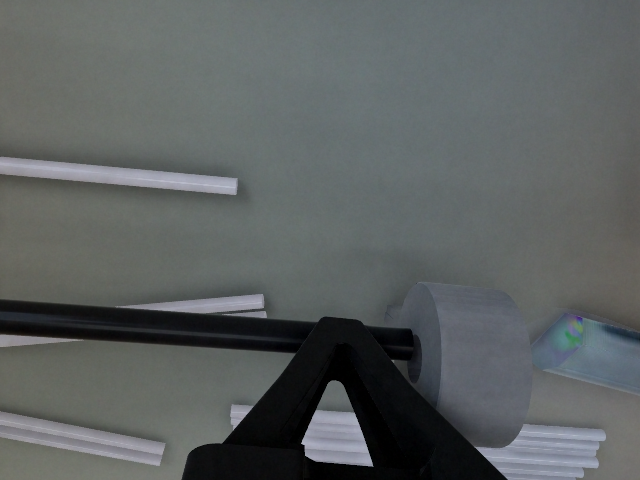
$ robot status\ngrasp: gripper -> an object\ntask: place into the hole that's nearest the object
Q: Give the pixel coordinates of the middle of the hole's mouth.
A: [414, 358]

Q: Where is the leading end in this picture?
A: [408, 344]

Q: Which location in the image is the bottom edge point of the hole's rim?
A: [413, 384]

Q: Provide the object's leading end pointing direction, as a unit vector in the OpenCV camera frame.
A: [0.99, 0.09, 0.10]

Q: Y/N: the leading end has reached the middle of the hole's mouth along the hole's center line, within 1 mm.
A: yes

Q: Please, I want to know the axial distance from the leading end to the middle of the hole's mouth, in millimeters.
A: 0

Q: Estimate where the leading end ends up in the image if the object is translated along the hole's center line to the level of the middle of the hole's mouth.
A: [409, 344]

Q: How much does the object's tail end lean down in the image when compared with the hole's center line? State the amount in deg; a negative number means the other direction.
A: 1

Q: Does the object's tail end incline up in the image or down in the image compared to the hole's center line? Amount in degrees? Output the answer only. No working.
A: 1° down

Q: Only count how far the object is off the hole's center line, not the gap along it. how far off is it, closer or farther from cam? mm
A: farther, 6 mm

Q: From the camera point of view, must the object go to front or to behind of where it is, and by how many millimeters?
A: To front, 6 mm
